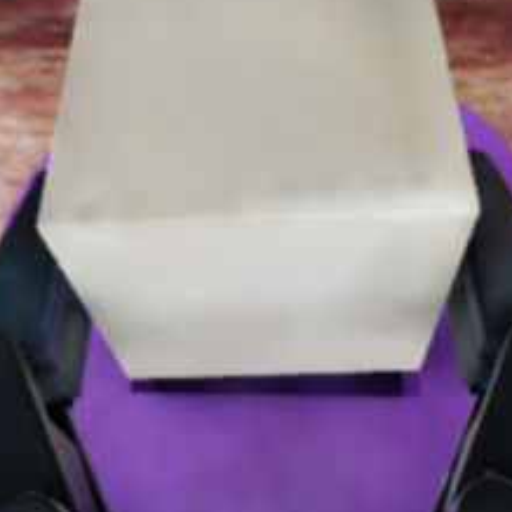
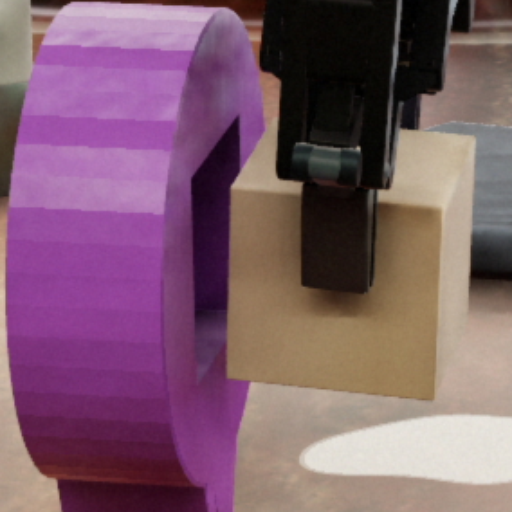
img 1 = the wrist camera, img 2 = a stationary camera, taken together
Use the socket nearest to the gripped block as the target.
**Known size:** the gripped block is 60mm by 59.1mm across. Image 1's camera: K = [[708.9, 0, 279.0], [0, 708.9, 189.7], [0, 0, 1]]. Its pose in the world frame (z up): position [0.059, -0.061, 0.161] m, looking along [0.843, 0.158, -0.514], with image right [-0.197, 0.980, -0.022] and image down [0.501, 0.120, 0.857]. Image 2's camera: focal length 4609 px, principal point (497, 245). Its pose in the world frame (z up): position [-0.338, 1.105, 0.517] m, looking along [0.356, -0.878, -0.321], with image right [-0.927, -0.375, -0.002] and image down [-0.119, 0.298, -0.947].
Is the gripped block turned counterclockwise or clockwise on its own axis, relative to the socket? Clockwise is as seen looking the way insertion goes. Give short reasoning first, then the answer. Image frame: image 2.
Across its leading end, its midline runs from (246, 340) to (251, 150)
Matched to the socket, that would run from (245, 341) to (252, 148)
So it's rolled about 3° counterclockwise
So: Counterclockwise
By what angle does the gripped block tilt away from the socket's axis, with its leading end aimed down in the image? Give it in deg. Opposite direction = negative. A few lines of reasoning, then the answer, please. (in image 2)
Leading end at (249, 246)
50 mm back along its center line: (419, 263)
If it were straight, that would be at (419, 254)
The difference has a component of 8.8 px down in the image
At about 3.48 px/mm, that's 8.8 / 3.48 = 2.5 mm
Its rear end leans asin(2.5 / 50) = 3° that way, so its leading end points up in the image
So: -3
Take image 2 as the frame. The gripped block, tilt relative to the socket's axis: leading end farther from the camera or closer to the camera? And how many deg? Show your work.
If it were straight, the gripped block would be seen about 78° from end-on
It's seen about 79° from end-on
Its rear end leans 79 - 78 = 1° farther from the camera, so its leading end points closer to the camera
So: Closer, 1°
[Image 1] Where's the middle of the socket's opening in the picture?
(277, 263)
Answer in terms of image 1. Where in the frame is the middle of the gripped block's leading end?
(270, 249)
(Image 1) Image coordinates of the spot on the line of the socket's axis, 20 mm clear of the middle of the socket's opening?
(274, 223)
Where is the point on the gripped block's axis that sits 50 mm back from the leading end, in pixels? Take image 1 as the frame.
(259, 103)
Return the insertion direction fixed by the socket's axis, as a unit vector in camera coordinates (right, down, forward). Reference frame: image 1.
[0.02, 0.51, 0.86]
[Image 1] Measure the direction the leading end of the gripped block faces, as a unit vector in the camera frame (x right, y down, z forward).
[0.03, 0.56, 0.83]
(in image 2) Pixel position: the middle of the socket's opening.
(218, 247)
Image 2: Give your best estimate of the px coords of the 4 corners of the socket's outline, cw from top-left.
(239, 112), (243, 313), (196, 387), (190, 178)
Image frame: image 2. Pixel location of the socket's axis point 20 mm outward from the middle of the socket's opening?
(285, 251)
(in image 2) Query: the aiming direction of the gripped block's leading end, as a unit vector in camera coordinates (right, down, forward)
[-0.99, -0.10, 0.13]
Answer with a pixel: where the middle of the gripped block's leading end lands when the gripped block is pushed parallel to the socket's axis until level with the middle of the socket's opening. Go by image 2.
(218, 244)
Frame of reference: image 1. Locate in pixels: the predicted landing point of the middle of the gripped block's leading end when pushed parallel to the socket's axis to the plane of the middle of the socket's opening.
(272, 265)
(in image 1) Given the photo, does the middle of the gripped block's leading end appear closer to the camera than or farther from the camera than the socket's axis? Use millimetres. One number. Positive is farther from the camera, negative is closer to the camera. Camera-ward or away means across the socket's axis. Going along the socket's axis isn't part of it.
-0.6
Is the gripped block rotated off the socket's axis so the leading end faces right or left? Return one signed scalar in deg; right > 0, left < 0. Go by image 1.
0
